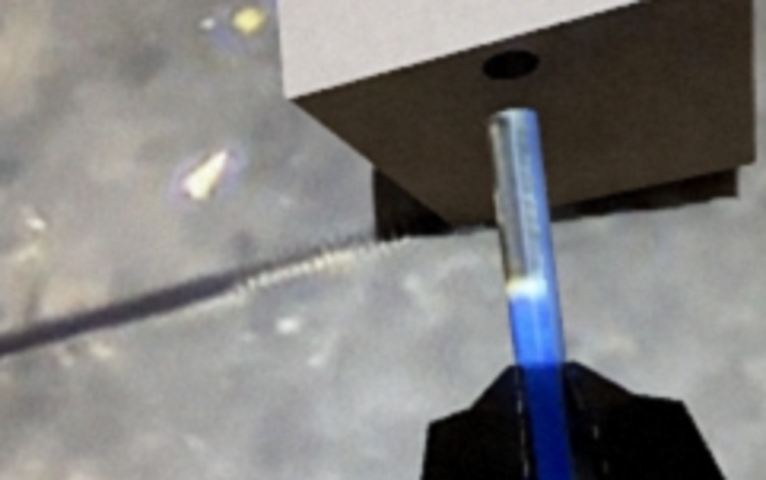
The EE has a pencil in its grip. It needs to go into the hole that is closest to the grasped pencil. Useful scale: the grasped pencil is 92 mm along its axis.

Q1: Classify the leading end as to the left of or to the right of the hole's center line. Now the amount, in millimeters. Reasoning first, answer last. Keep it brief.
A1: Leading end at (511, 117), hole at (510, 65)
Gap along the axis ≈ 7.0 mm
Pushed straight in, it lands at (506, 77)
Its miss has a component of 5.6 px left
Scale that way ≈ 6.29 px/mm
Offset = 5.6 / 6.29 = 0.9 mm
So: 0.9 mm left

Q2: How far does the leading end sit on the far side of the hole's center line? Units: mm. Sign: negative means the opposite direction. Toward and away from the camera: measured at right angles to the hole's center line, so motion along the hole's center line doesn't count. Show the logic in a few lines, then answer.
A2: Leading end at (511, 117), hole at (510, 65)
Gap along the axis ≈ 7.0 mm
Pushed straight in, it lands at (506, 77)
Its miss has a component of 10.8 px to the far side
Scale that way ≈ 3.09 px/mm
Offset = 10.8 / 3.09 = 3.5 mm
So: 3.5

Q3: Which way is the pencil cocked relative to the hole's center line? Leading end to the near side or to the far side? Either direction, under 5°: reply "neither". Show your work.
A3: If it were straight, the pencil would be seen about 65° from end-on
It's seen about 74° from end-on
Its rear end leans 74 - 65 = 9° to the far side, so its leading end points to the near side
So: Near side
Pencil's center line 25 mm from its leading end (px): (529, 272)
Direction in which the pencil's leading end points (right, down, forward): [-0.12, -0.99, 0.00]
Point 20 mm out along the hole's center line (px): (525, 186)
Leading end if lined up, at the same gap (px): (515, 107)
